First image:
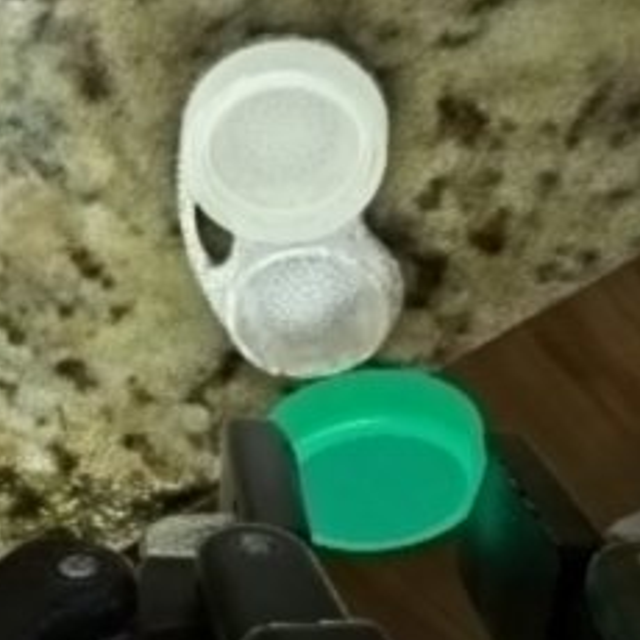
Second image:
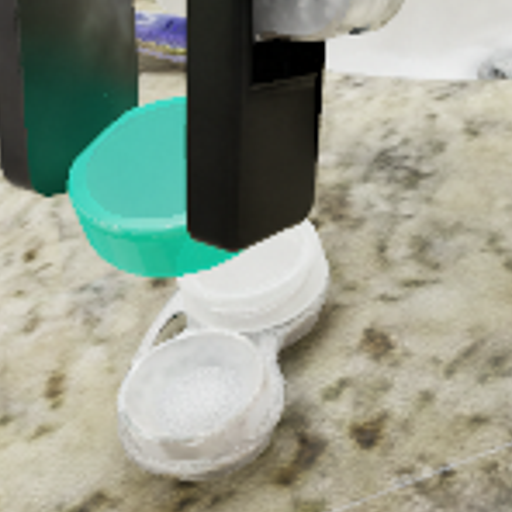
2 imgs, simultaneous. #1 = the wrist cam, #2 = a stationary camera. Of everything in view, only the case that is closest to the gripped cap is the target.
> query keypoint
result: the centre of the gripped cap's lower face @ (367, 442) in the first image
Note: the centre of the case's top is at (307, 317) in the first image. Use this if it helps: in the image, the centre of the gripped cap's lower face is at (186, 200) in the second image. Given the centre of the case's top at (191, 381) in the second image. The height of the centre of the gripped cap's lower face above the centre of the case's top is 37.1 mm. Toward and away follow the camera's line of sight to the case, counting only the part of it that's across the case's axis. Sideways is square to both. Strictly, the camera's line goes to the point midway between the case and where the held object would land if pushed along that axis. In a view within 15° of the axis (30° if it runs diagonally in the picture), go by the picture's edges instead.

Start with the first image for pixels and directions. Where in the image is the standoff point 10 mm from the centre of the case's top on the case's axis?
(307, 354)
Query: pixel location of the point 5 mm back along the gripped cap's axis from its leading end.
(371, 470)
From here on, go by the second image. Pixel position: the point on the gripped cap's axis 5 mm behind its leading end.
(176, 176)
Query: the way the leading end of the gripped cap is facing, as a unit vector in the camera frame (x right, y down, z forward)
[0.10, 0.58, 0.81]
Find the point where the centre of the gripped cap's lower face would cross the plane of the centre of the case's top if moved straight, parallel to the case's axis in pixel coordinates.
(247, 363)
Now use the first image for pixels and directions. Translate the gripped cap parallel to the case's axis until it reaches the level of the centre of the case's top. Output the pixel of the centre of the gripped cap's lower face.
(360, 285)
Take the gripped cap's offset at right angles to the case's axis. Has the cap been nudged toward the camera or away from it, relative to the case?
Toward it
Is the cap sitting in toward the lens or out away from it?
in
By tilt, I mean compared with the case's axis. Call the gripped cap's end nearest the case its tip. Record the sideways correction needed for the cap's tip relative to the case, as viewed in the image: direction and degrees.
Right, 4°
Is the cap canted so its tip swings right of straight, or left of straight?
Left
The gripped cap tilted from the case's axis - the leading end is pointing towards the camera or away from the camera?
Towards
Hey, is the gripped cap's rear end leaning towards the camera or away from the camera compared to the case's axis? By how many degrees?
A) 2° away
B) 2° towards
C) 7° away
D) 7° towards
C
